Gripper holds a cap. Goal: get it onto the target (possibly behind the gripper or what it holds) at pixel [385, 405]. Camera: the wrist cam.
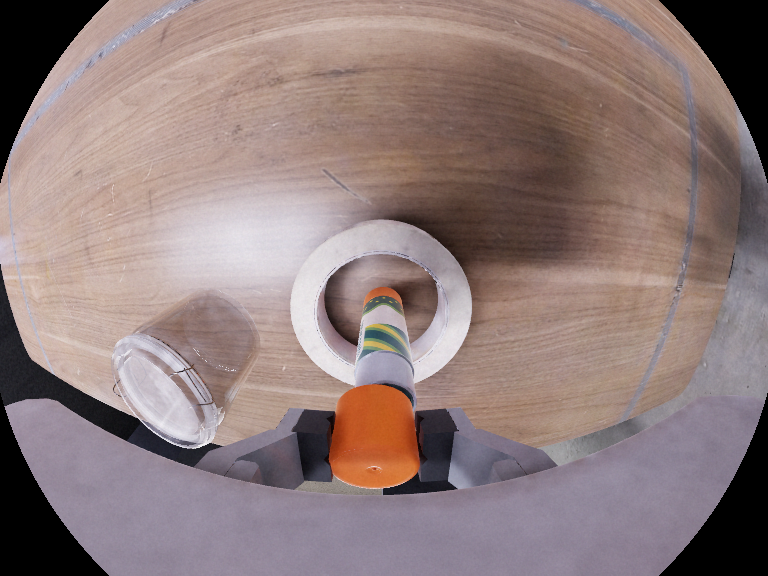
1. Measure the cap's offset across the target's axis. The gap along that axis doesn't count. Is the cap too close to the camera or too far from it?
Too close

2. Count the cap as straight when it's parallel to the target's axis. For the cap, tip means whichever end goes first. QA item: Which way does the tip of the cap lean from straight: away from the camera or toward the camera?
The tip leans 2° toward the camera.

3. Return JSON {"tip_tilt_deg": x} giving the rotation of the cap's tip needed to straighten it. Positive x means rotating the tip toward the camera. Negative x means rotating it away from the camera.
{"tip_tilt_deg": -2}

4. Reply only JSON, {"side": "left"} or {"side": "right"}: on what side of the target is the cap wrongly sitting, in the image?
{"side": "left"}
